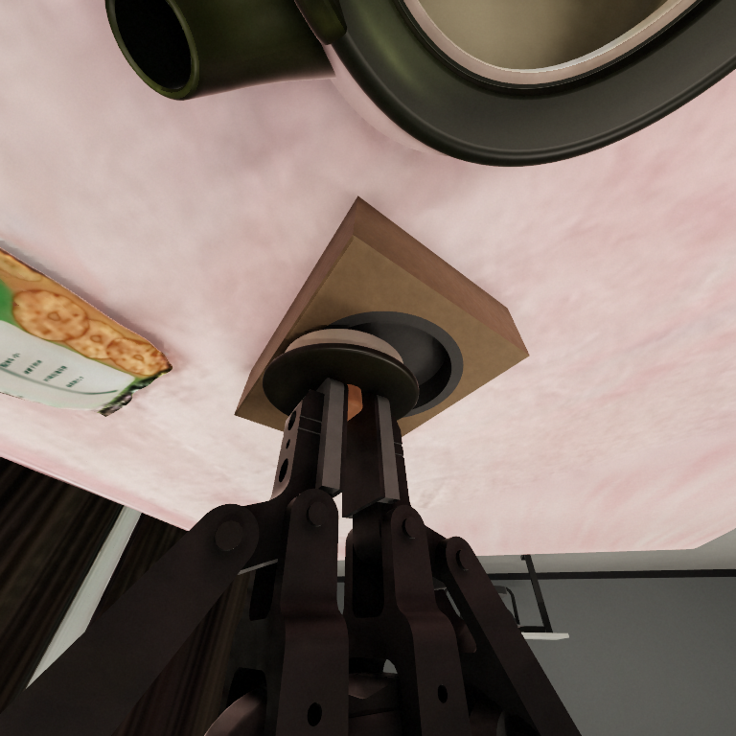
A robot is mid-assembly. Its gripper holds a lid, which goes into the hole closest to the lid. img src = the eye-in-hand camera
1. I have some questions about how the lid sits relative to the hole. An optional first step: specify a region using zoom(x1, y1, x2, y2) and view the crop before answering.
zoom(160, 210, 500, 550)
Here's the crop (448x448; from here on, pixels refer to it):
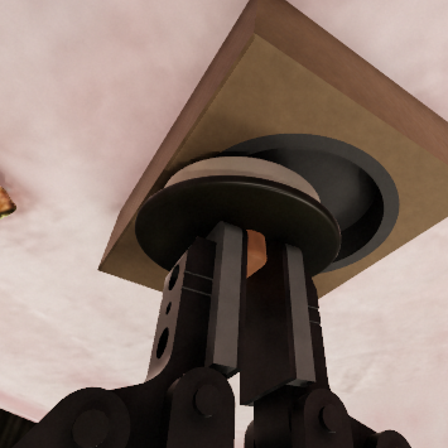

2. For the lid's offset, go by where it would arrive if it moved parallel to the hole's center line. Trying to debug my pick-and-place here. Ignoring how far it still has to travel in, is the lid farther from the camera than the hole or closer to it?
Closer

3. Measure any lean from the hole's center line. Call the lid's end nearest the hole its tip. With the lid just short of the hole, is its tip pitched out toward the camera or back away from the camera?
Out toward the camera

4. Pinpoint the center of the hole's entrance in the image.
(291, 218)

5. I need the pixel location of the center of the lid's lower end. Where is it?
(242, 209)

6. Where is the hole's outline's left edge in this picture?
(201, 213)

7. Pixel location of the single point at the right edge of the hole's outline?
(381, 222)

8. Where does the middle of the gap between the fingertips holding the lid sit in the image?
(244, 273)

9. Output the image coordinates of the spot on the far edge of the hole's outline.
(285, 269)

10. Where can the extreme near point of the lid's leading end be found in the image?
(240, 154)

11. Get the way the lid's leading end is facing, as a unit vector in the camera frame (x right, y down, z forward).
[0.03, -0.80, 0.59]

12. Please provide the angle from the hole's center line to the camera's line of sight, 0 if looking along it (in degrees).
49°

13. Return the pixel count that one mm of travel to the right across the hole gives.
3.0

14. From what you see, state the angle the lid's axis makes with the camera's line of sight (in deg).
54°

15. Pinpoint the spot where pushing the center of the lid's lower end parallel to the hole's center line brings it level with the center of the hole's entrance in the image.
(243, 200)
